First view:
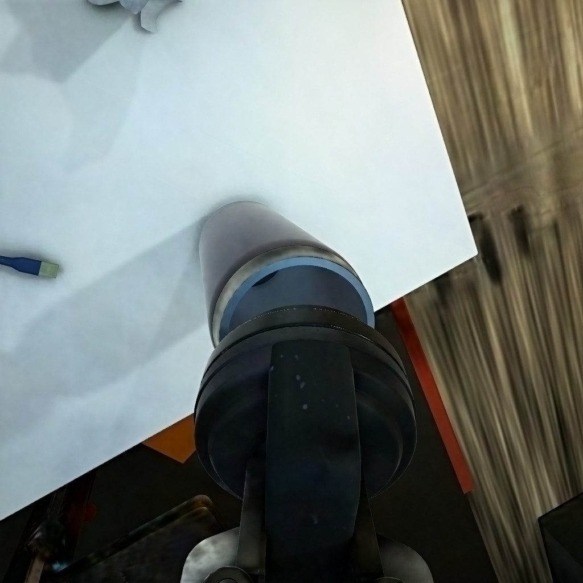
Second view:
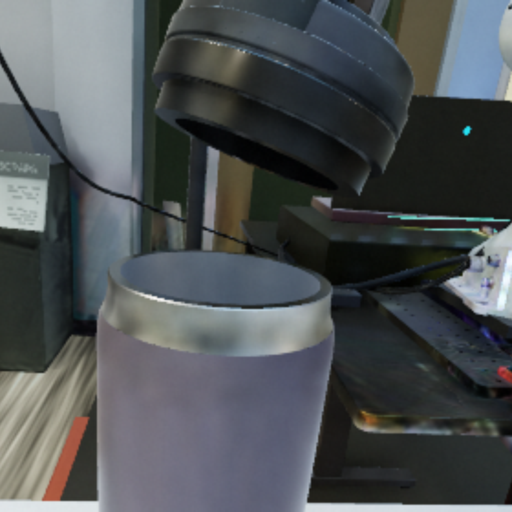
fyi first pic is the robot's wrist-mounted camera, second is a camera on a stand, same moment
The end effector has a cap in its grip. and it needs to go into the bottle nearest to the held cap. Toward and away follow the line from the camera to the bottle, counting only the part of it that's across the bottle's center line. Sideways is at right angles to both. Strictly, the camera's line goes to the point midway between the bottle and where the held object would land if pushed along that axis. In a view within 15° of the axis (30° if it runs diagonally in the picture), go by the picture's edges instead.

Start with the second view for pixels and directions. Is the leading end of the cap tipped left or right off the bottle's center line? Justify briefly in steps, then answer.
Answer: Leading end at [256, 156]
30 mm back along its center line: [295, 60]
If it were straight, that would be at [267, 50]
The difference has a component of 28.8 px right
At about 3.3 px/mm, that's 28.8 / 3.3 = 8.7 mm
Its back end leans asin(8.7 / 30) = 17° that way, so its leading end points left
Answer: Left
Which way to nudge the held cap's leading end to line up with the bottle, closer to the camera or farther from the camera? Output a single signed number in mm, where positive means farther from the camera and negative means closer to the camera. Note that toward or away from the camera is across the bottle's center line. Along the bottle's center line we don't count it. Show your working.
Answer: The second view: leading end at [256, 156], bottle at [220, 273]
The first view: leading end at [303, 378], bottle at [300, 334]
Let g be the gap along the axis, d the offset away from the second view's camera, and s the offset to the right in the second view
s ≈ 8.5 mm
In the second view it looks 38.2 mm out along the axis: 0.97 g + 0.25 d - 0.01 s = 38.2
In the first view it looks 15.5 mm out along the axis: 0.46 g + 0.87 d - 0.16 s = 15.5
Solving: g = 39.9 mm, d = -1.7 mm
Answer: 1.7
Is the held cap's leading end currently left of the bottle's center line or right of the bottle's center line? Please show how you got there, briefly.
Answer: Leading end at [256, 156], bottle at [220, 273]
Gap along the axis ≈ 39.9 mm
Pushed straight in, it lands at [244, 276]
Its miss has a component of 24.2 px right
Scale that way ≈ 2.84 px/mm
Offset = 24.2 / 2.84 = 8.5 mm
Answer: Right
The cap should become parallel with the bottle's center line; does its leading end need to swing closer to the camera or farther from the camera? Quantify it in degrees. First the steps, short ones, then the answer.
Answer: If it were straight, the cap would be seen about 89° from end-on
It's seen about 96° from end-on
Its back end leans 96 - 89 = 7° farther from the camera, so its leading end points closer to the camera
Answer: Farther, 7°
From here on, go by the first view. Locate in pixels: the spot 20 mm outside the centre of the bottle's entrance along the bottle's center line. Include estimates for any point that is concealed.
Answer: [311, 352]
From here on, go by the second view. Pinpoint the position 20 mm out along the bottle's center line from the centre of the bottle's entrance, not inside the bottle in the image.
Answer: [225, 216]
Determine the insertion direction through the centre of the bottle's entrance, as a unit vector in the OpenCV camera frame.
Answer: [-0.08, 0.93, 0.35]
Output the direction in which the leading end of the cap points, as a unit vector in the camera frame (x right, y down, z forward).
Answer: [-0.37, 0.90, 0.23]
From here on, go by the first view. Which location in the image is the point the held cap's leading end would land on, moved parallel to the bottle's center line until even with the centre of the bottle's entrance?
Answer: [282, 338]
